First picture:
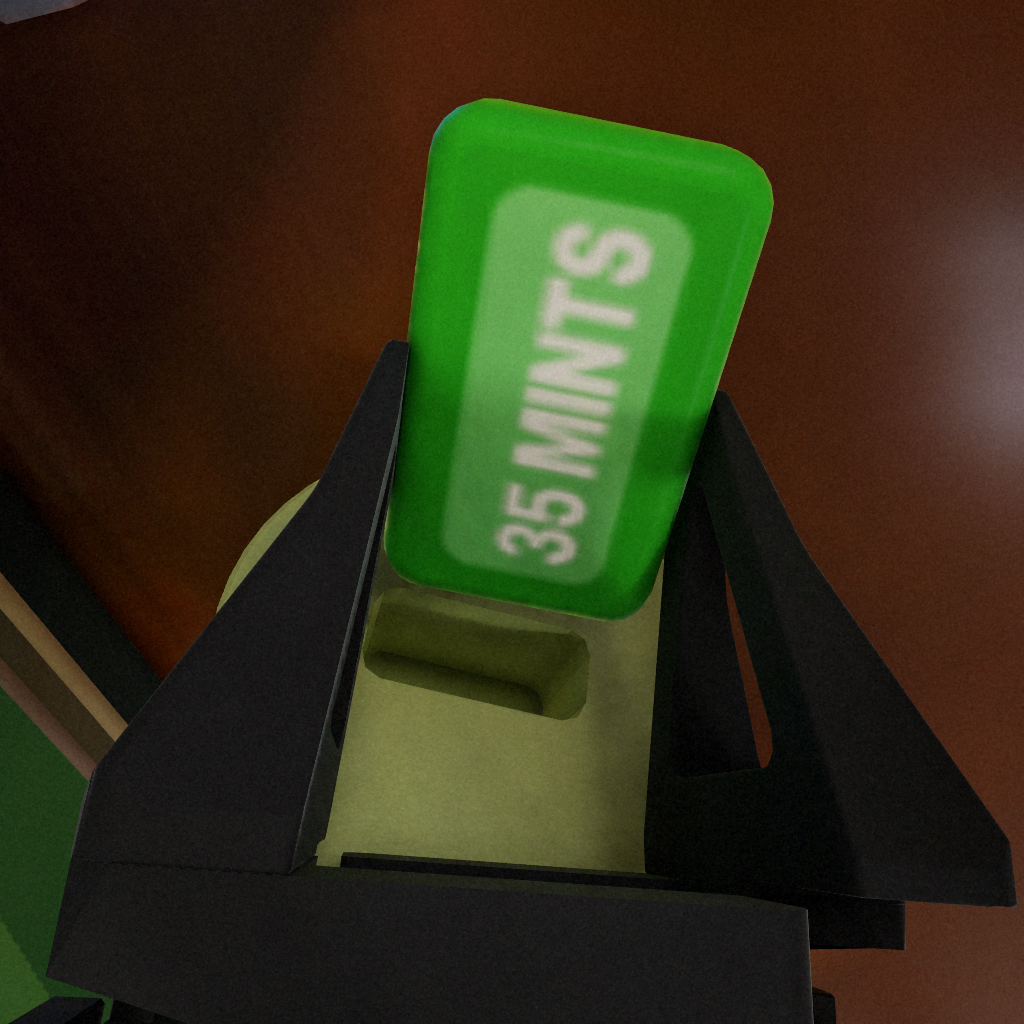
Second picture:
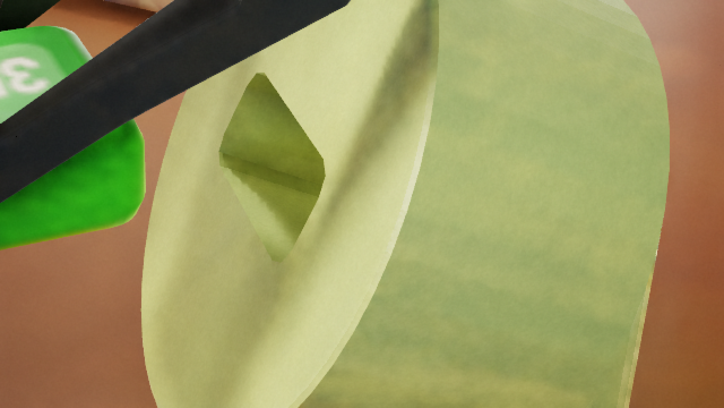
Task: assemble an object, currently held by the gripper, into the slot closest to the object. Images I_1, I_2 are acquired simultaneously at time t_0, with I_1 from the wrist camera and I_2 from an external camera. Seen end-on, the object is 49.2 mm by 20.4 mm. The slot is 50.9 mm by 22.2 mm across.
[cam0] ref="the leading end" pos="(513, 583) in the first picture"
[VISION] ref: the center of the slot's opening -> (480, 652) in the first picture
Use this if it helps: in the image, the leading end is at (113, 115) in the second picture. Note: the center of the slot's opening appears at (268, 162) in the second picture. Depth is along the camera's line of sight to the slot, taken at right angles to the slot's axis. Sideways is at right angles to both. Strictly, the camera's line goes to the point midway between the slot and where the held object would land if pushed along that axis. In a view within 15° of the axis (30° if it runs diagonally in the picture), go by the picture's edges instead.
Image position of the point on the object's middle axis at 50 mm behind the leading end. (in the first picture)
(568, 328)

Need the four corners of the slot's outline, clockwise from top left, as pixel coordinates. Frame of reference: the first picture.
(379, 582), (592, 635), (584, 725), (356, 672)

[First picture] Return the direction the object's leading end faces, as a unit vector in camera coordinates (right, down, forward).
[-0.18, 0.86, 0.49]

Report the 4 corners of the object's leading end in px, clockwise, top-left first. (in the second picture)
(77, 24), (150, 128), (152, 213), (81, 103)

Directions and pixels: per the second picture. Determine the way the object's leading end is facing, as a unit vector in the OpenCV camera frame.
[0.90, -0.19, 0.39]

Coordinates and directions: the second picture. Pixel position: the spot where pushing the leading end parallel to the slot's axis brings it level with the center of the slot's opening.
(270, 166)

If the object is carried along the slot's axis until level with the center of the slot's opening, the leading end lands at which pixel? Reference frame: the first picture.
(473, 651)

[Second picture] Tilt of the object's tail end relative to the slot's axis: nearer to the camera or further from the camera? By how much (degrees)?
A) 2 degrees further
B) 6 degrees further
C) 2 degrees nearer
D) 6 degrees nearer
A

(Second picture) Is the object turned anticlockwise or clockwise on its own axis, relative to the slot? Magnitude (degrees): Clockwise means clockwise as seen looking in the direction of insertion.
Clockwise, 3 degrees

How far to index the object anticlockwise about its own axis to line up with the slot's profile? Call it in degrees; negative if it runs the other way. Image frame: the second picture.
3

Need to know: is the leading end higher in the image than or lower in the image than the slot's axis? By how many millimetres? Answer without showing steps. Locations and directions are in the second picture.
Lower, 0.6 mm

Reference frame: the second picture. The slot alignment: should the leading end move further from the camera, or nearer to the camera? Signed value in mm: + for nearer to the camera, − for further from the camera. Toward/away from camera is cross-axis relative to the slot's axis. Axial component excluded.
-1.5

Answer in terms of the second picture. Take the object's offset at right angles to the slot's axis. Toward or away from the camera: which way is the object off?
Toward the camera

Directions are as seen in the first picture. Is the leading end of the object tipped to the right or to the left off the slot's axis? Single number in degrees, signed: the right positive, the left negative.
15

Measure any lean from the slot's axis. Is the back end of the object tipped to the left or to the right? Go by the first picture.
left
